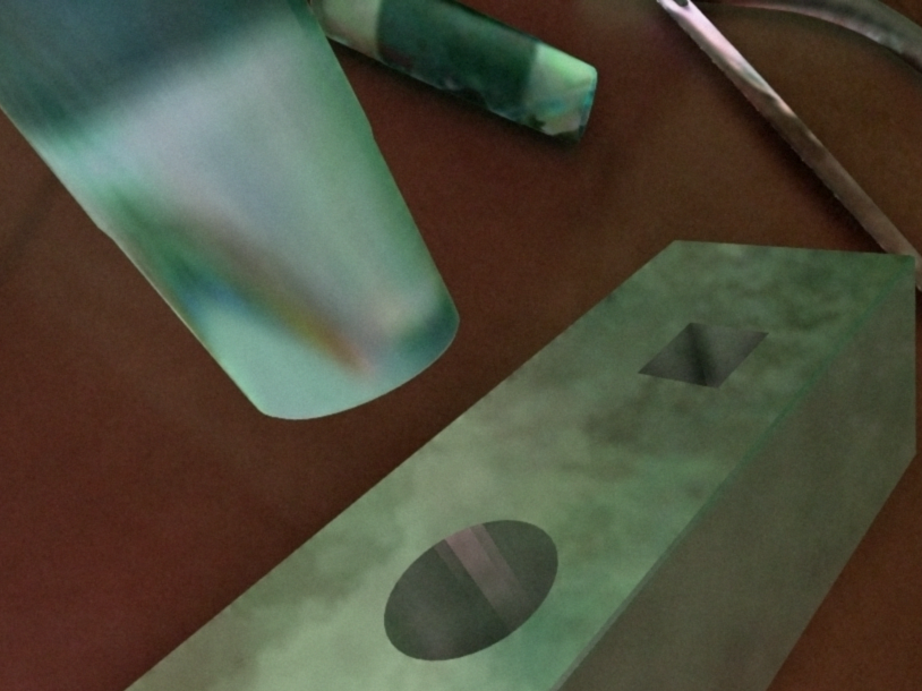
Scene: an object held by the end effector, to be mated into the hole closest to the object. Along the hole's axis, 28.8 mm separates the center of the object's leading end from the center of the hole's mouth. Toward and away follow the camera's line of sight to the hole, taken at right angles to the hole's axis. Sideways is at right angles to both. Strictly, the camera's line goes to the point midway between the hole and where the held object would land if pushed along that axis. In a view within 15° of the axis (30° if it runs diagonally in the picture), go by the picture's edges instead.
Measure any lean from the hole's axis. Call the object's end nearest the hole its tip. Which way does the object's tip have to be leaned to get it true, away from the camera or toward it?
Away
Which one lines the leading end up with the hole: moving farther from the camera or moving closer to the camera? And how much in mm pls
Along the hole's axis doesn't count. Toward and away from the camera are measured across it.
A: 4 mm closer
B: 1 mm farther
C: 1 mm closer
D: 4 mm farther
C
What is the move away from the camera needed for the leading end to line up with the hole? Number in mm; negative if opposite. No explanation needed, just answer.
-1
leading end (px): [364, 362]
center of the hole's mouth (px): [471, 584]
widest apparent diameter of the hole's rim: 191 px
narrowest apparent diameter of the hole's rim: 116 px
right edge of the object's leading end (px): [458, 315]
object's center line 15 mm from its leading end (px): [256, 197]
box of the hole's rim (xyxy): [383, 520, 557, 660]
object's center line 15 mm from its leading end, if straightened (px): [257, 198]
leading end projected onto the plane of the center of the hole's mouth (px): [494, 562]
